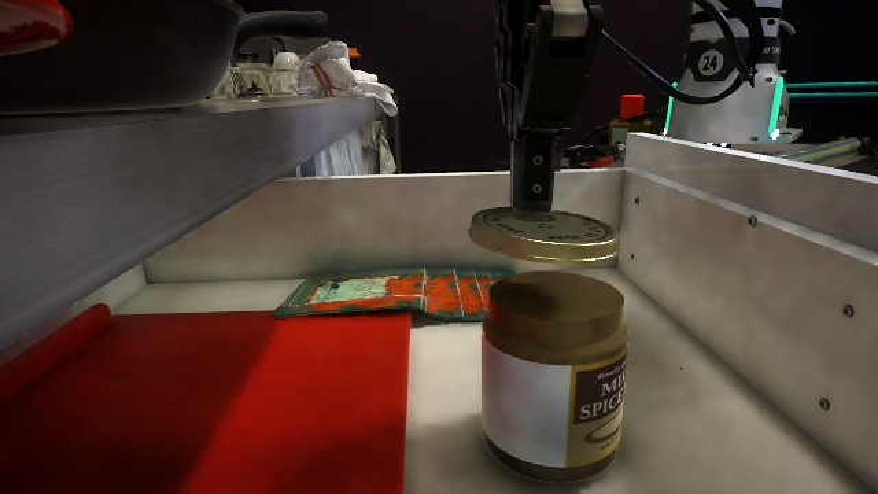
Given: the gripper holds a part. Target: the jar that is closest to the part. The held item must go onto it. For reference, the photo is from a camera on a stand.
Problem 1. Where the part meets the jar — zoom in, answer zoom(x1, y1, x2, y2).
zoom(460, 130, 730, 400)
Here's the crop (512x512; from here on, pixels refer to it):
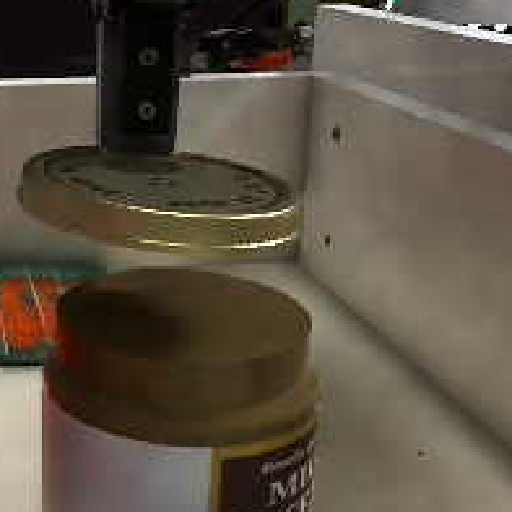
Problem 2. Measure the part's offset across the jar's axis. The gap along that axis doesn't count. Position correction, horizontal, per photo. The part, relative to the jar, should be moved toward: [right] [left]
Right
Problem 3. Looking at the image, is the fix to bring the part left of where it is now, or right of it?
The fix is to bring it right.
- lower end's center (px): (156, 210)
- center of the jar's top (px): (180, 310)
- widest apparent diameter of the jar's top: 256 px
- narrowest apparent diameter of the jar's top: 92 px
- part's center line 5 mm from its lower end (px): (158, 191)
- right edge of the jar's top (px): (312, 318)
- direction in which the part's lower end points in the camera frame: [-0.07, 0.95, 0.29]
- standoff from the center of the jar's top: 27.4 mm
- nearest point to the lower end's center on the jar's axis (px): (185, 211)
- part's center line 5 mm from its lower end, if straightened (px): (156, 191)
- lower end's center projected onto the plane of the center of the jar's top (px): (152, 309)
